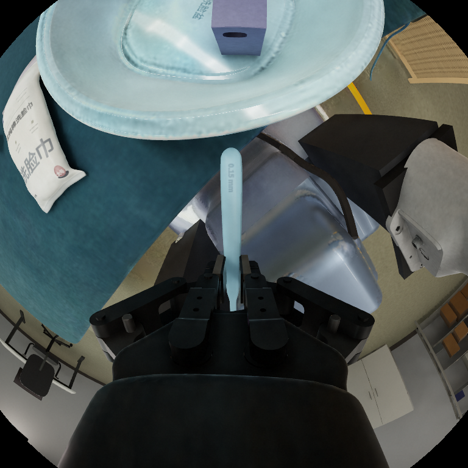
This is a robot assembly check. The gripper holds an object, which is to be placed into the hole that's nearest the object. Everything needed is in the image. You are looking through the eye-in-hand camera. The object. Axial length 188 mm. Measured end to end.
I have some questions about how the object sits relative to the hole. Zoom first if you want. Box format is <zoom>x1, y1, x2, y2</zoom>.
<zoom>90, 0, 380, 290</zoom>
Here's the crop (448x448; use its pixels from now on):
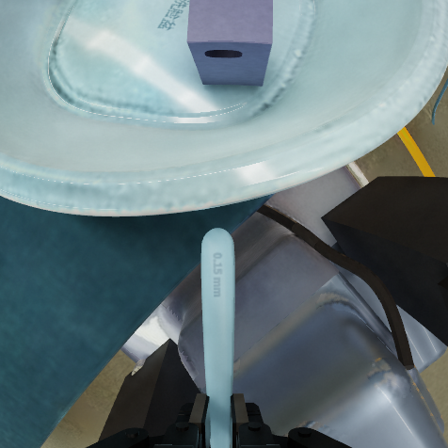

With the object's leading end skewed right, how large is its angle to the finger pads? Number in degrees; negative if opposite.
1

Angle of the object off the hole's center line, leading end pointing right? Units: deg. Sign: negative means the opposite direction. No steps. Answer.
-1

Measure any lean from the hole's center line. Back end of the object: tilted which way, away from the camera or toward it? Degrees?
Toward the camera, 14°

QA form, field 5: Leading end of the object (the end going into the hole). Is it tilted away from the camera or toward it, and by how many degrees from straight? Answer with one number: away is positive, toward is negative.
14°

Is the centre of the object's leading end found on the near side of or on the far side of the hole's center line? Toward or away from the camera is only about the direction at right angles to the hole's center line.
Near side

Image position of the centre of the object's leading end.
(218, 228)

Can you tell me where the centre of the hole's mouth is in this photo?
(223, 53)

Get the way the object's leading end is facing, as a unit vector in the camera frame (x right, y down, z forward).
[0.02, -0.96, -0.28]

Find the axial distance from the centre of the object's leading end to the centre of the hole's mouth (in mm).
86 mm

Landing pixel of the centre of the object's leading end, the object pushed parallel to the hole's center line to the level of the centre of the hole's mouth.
(224, 52)

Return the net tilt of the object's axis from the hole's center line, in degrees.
14°
